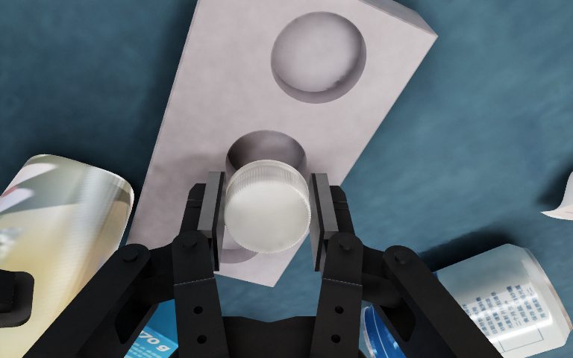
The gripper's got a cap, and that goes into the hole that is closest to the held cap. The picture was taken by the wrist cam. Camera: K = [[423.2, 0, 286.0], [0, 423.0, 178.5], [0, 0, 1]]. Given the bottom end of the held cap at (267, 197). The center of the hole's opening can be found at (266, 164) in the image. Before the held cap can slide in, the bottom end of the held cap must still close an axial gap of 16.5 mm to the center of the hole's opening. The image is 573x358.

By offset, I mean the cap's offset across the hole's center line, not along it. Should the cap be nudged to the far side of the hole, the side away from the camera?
No

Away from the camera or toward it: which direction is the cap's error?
Away from the camera.

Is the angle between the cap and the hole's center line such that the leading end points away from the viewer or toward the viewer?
away

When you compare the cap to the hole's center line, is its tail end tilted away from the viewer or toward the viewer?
toward

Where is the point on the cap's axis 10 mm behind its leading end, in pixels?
(267, 209)

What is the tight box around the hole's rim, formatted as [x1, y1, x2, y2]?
[225, 130, 306, 195]

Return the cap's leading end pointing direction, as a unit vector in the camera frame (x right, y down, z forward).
[-0.05, -0.46, 0.89]

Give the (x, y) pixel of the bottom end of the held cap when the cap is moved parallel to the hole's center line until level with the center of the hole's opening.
(267, 174)

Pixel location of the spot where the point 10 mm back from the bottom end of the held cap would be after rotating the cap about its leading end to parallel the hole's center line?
(267, 212)
